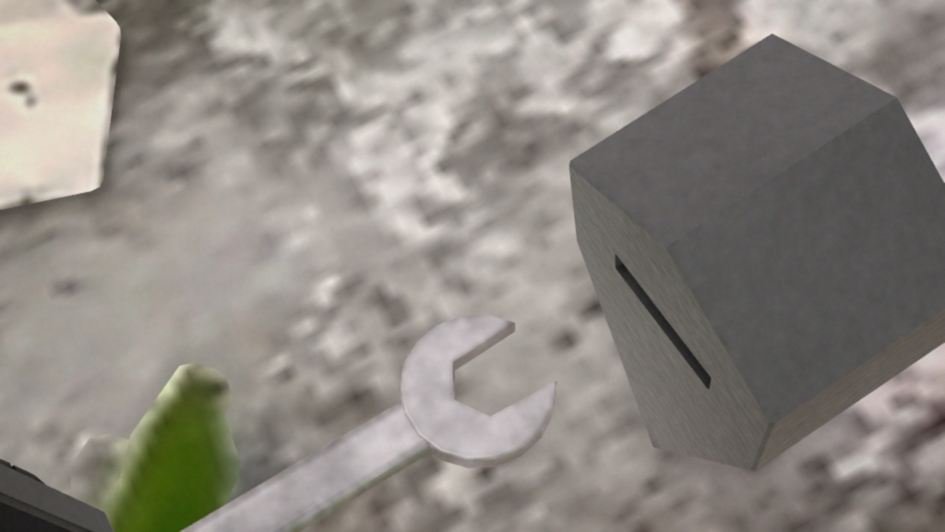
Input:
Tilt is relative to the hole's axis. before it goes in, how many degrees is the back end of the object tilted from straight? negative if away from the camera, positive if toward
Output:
+7.0°
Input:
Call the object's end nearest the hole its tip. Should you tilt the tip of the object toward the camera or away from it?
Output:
toward
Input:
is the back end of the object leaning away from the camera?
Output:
no
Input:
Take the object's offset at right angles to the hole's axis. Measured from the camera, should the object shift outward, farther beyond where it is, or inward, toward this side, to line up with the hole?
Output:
Outward
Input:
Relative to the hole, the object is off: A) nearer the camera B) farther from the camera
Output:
A
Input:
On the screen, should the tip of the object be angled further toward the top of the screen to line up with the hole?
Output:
Yes
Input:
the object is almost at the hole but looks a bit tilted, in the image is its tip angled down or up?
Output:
its tip is angled down.
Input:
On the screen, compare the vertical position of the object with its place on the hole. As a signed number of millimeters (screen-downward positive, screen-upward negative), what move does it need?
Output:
+6.1 mm
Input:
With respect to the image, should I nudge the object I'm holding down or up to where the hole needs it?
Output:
down
